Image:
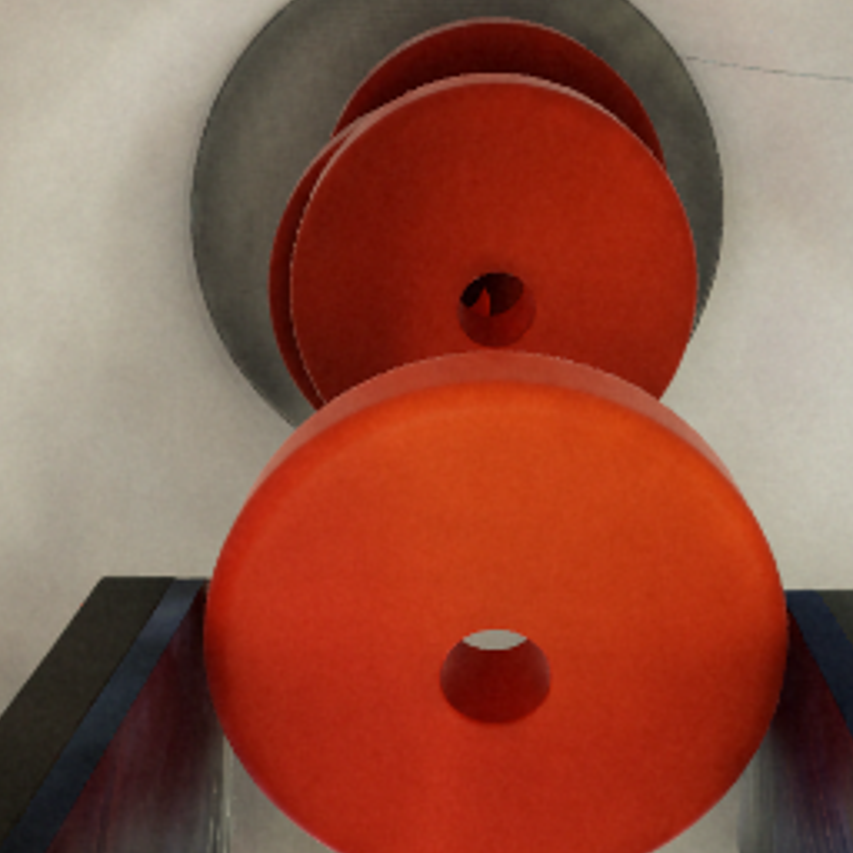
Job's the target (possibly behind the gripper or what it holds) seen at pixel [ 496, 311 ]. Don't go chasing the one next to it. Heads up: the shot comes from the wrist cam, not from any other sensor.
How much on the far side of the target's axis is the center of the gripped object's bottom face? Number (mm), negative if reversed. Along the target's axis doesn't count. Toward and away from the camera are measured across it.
10.8

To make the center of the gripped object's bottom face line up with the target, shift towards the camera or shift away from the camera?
towards
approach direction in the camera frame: [-0.05, -0.52, 0.85]
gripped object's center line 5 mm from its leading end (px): x=494, y=640

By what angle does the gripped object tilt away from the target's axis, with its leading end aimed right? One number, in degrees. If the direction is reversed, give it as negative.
2

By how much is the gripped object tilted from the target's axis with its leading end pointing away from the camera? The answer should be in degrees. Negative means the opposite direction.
5
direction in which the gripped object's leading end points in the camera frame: [0.00, -0.45, 0.89]
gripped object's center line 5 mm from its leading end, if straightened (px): x=498, y=645
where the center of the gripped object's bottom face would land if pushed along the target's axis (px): x=472, y=428
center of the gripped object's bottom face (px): x=494, y=605
